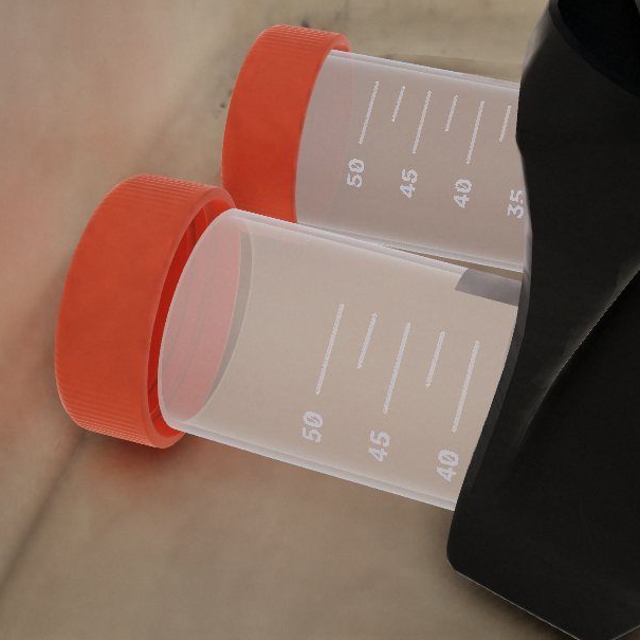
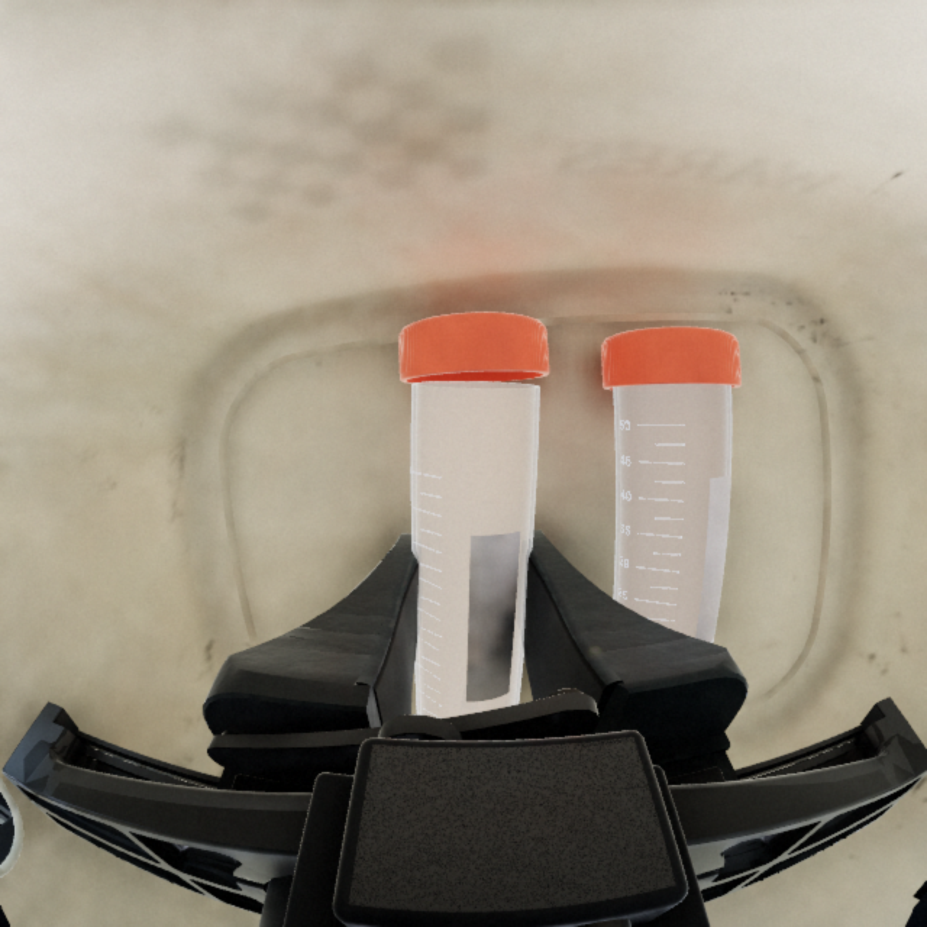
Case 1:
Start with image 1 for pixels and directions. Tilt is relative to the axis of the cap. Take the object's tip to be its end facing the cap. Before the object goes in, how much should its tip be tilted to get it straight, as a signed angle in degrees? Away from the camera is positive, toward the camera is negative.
-2.6°
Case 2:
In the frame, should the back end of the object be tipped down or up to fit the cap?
up
